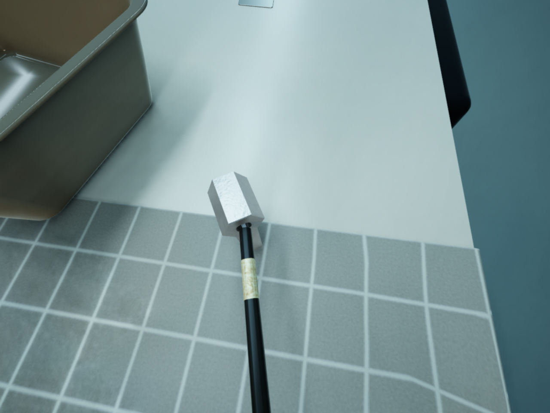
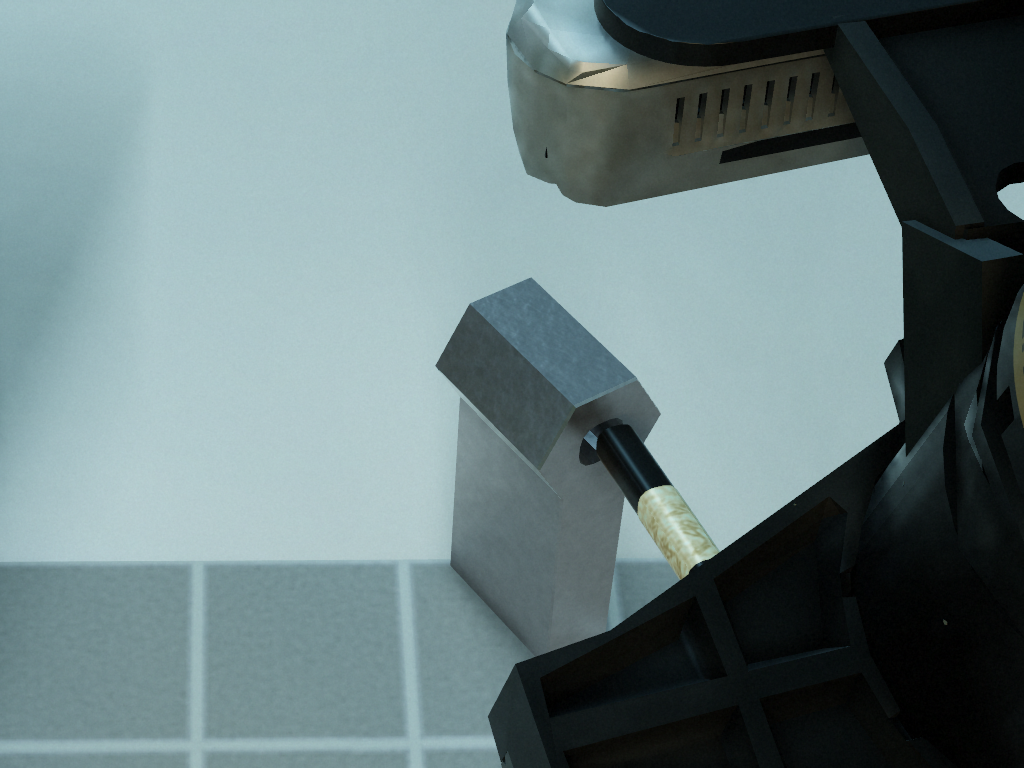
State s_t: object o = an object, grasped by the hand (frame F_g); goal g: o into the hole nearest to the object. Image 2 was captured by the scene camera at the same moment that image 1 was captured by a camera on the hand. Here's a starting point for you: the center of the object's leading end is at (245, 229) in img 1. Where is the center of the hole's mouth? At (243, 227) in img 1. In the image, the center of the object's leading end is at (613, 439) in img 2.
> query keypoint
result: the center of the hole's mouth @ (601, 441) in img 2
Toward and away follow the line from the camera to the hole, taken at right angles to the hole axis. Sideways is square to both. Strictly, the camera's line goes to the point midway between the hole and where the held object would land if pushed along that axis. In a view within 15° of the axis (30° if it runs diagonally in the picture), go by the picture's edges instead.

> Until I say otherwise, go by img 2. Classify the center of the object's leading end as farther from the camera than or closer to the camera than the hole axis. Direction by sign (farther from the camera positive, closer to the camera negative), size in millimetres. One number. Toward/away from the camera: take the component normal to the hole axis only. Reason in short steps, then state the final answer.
Img 2: leading end at (613, 439), hole at (601, 441)
Img 1: leading end at (245, 229), hole at (243, 227)
Let g be the gap along the axis, d the offset away from img 2's camera, and s the offset downward in img 2
s ≈ -1.8 mm
In img 2 it looks 1.3 mm out along the axis: 0.84 g + 0.54 d = 1.3
In img 1 it looks 0.2 mm across the axis (right is positive): 0.6 d - 0.8 s = 0.2
Solving: g = 2.9 mm, d = -2.1 mm
Answer: -2.1
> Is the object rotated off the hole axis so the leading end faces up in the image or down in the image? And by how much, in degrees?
8 degrees up
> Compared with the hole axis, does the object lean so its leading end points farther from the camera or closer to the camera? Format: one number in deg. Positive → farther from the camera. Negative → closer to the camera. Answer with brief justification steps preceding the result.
If it were straight, the object would be seen about 58° from end-on
It's seen about 44° from end-on
Its tail end leans 58 - 44 = 14° closer to the camera, so its leading end points farther from the camera
Answer: 14
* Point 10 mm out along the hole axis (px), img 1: (249, 241)
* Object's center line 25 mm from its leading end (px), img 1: (249, 271)
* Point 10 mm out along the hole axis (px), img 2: (635, 475)
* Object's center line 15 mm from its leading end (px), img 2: (648, 489)
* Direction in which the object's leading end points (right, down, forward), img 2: [-0.37, -0.56, 0.74]
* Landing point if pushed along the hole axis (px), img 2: (603, 429)
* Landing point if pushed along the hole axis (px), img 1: (243, 225)
